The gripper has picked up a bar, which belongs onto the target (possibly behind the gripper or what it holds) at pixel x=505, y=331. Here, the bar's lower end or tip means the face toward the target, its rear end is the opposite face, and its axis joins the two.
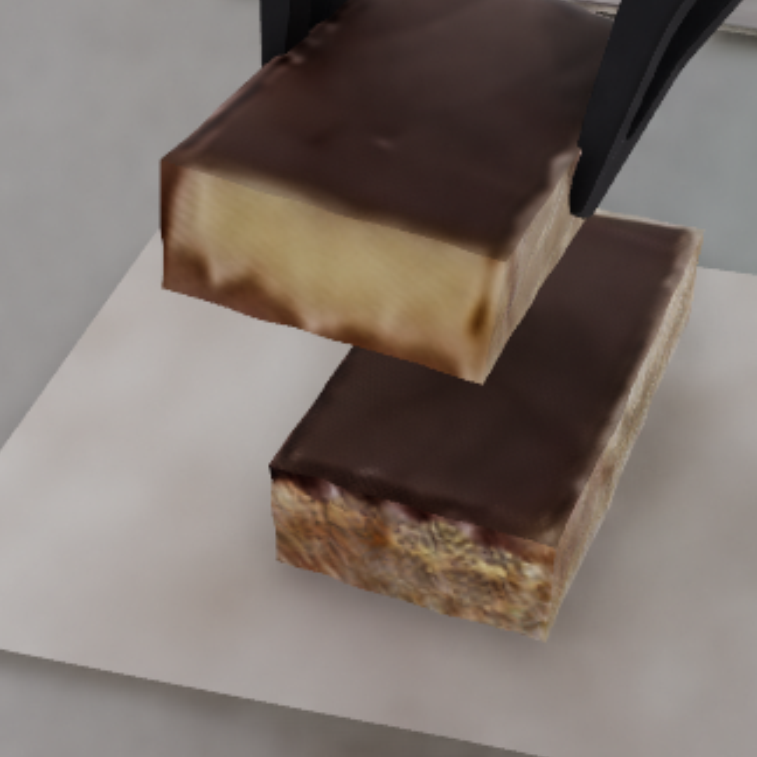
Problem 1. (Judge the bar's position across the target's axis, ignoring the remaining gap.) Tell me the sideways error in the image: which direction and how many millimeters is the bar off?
Left, 17 mm

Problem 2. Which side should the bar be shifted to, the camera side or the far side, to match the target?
The camera side, 1 mm.

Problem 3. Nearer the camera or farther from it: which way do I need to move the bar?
Nearer the camera.

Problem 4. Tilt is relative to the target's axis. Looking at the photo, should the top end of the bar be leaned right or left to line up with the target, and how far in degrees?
Left, 6°

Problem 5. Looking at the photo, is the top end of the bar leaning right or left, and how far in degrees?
Right, 6°

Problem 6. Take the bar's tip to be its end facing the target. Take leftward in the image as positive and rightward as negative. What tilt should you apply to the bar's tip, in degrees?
-6°
